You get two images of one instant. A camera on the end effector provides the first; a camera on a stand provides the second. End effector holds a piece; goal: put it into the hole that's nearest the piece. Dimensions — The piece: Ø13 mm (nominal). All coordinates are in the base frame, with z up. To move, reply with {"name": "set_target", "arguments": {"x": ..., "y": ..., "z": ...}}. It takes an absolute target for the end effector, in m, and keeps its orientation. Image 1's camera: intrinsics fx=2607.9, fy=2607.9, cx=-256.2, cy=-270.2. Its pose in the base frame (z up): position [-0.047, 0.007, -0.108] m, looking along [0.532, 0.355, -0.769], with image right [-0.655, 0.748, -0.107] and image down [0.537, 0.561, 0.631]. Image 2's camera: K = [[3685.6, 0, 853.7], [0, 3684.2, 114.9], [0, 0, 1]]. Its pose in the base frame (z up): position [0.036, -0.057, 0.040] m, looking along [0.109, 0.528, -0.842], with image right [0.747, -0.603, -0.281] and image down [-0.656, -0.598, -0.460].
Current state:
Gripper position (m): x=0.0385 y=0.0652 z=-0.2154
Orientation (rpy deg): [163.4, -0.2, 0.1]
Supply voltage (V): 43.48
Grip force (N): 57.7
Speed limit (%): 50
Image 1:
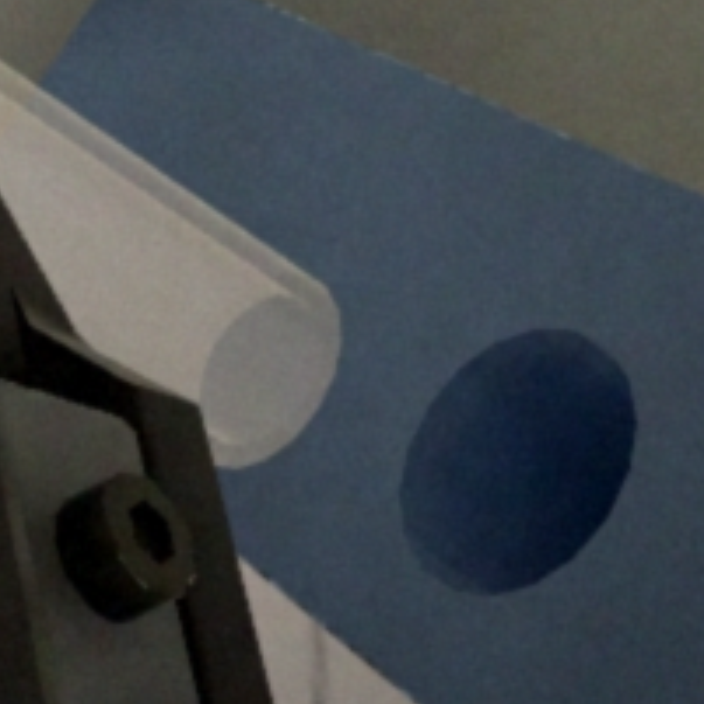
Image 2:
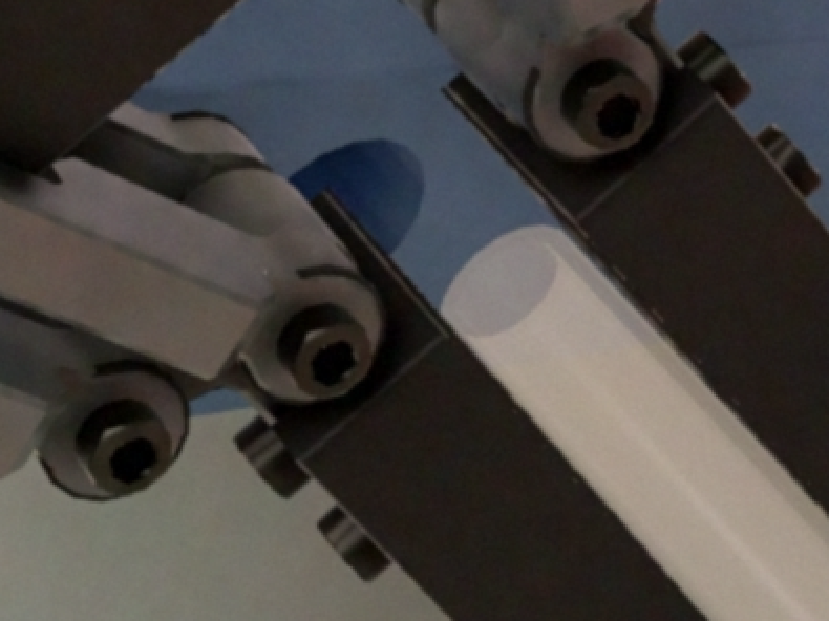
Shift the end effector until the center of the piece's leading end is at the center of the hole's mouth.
{"name": "set_target", "arguments": {"x": 0.0314, "y": 0.0802, "z": -0.2138}}

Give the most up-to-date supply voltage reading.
43.48 V

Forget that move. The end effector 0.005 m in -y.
{"name": "set_target", "arguments": {"x": 0.0385, "y": 0.0602, "z": -0.2154}}
